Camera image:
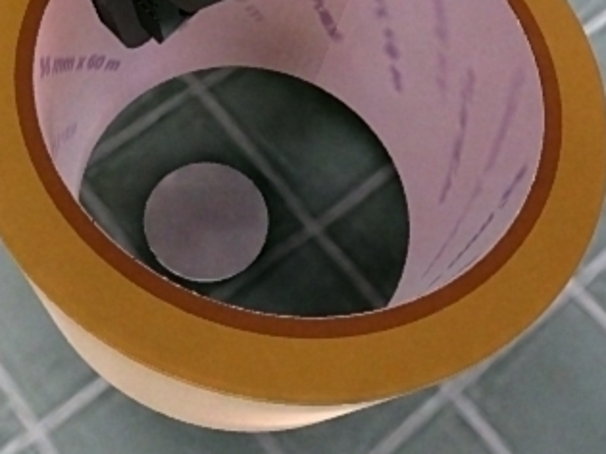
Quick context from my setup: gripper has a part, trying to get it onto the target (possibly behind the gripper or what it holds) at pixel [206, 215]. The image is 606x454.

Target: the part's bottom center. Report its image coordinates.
(246, 207)

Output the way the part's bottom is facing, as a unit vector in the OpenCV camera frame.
[-0.09, 0.36, 0.93]

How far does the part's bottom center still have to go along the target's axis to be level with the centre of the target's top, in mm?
5 mm

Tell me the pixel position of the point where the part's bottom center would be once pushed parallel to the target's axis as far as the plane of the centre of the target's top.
(245, 215)

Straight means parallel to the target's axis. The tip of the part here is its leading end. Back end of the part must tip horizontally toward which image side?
Left

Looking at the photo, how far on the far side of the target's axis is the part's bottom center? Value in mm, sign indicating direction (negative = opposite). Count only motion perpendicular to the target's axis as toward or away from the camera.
1

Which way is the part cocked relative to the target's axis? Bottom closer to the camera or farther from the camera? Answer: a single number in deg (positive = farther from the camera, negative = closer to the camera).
-2

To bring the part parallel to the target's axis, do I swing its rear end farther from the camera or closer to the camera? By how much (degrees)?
closer, 2 degrees
